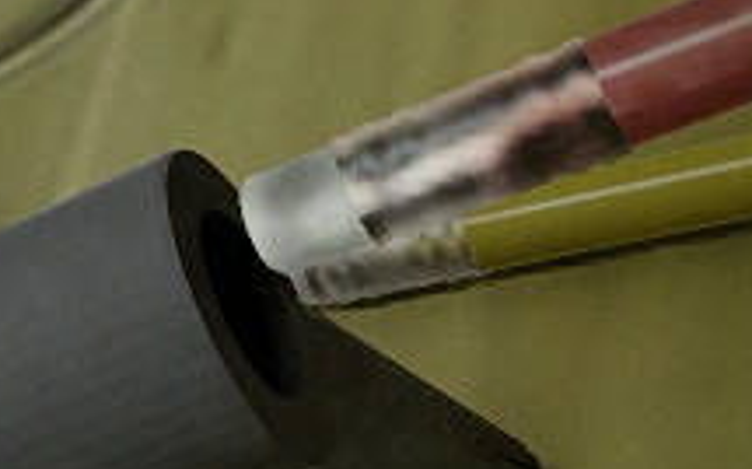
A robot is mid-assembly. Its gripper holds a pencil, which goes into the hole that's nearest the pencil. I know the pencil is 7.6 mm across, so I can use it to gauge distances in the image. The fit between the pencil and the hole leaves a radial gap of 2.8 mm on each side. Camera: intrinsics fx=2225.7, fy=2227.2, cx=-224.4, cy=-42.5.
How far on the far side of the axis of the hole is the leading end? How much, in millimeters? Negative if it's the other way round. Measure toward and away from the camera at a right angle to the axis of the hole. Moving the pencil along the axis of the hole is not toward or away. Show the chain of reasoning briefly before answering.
Leading end at (257, 230), hole at (252, 303)
Gap along the axis ≈ 2.7 mm
Pushed straight in, it lands at (219, 246)
Its miss has a component of 5.4 px toward the camera
Scale that way ≈ 4.51 px/mm
Offset = 5.4 / 4.51 = 1.2 mm
Final answer: -1.2

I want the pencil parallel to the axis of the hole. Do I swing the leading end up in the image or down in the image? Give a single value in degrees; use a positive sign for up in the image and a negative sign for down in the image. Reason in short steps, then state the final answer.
Leading end at (257, 230)
30 mm back along its center line: (726, 49)
If it were straight, that would be at (715, 30)
The difference has a component of 21.6 px down in the image
At about 17.44 px/mm, that's 21.6 / 17.44 = 1.2 mm
Its tail end leans asin(1.2 / 30) = 2° that way, so its leading end points up in the image
Final answer: -2

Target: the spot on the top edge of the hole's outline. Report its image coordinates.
(207, 207)

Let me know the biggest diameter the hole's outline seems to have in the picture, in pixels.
212 px

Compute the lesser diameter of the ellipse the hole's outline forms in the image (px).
60 px

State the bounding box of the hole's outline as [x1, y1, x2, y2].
[199, 208, 303, 402]

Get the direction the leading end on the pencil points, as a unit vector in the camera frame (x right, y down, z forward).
[-0.84, 0.40, 0.36]
